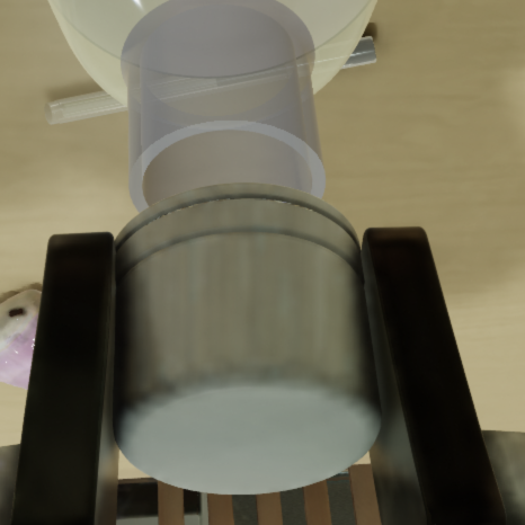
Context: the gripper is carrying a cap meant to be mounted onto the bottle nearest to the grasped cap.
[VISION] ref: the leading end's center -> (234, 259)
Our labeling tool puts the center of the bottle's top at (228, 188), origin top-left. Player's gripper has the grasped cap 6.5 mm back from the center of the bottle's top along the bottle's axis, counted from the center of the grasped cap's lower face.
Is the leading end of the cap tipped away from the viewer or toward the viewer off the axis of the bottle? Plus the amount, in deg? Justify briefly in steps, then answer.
If it were straight, the cap would be seen about 56° from end-on
It's seen about 55° from end-on
Its back end leans 56 - 55 = 1° toward the viewer, so its leading end points away from the viewer
So: away, 1°
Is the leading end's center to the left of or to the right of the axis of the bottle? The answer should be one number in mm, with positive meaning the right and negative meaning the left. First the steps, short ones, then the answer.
Leading end at (234, 259), bottle at (228, 188)
Gap along the axis ≈ 6.5 mm
Pushed straight on, it lands at (231, 217)
Its miss has a component of 1.6 px to the right
Scale that way ≈ 7.8 px/mm
Offset = 1.6 / 7.8 = 0.2 mm
So: 0.2
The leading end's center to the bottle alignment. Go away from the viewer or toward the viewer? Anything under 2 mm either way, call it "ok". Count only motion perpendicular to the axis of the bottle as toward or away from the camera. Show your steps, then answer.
Leading end at (234, 259), bottle at (228, 188)
Gap along the axis ≈ 6.5 mm
Pushed straight on, it lands at (231, 217)
Its miss has a component of 29.7 px away from the viewer
Scale that way ≈ 4.81 px/mm
Offset = 29.7 / 4.81 = 6.2 mm
So: toward
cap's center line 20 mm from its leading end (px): (242, 409)
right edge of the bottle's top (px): (328, 182)
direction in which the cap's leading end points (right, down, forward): [-0.04, -0.72, 0.70]
